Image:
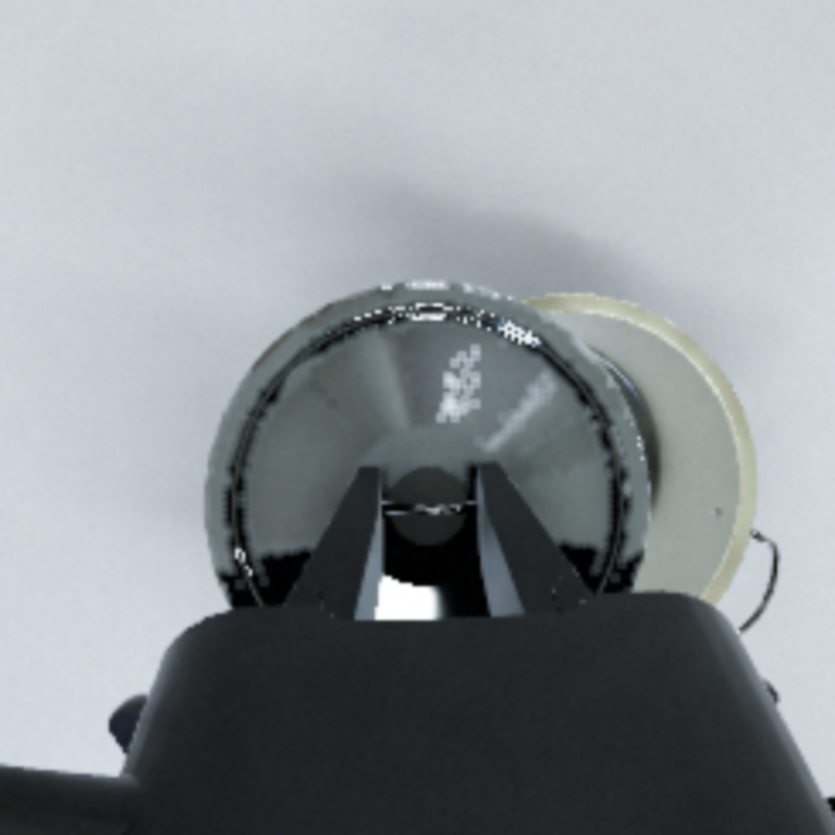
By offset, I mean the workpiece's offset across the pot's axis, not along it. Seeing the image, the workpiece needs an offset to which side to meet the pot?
The right
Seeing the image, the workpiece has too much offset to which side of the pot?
The left
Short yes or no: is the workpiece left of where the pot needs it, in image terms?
Yes
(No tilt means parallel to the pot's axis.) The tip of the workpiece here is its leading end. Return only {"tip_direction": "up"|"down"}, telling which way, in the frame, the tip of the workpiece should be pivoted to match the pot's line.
{"tip_direction": "up"}
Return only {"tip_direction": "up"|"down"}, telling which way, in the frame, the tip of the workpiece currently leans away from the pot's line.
{"tip_direction": "down"}
